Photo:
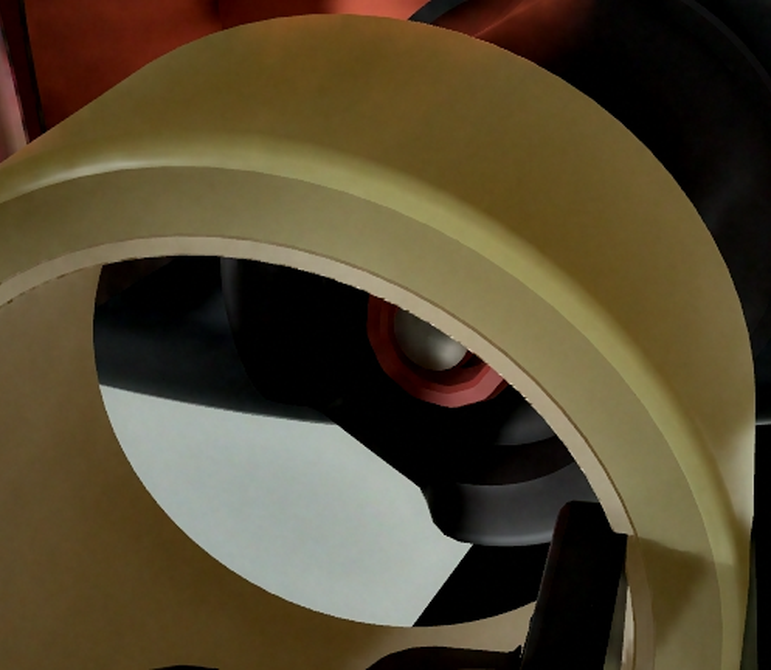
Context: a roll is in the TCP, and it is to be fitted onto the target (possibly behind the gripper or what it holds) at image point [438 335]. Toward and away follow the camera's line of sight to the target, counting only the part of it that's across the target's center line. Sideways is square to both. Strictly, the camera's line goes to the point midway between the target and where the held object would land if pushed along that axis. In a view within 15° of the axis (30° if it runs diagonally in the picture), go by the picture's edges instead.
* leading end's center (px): (370, 386)
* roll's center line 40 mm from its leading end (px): (276, 560)
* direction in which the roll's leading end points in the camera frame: [0.19, -0.43, 0.88]
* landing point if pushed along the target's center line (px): (410, 348)
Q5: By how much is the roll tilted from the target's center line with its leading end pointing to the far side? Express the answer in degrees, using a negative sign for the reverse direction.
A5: 7
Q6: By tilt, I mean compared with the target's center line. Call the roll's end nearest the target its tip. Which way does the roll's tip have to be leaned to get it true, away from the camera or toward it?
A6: Toward
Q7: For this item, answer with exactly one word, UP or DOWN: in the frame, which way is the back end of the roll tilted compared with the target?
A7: DOWN
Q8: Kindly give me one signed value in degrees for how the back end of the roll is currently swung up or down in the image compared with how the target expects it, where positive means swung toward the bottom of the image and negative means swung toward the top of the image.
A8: +10°
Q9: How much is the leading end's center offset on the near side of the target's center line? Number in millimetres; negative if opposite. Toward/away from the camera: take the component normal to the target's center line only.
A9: -4.8
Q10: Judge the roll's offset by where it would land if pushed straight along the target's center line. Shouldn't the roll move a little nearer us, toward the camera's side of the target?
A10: Yes
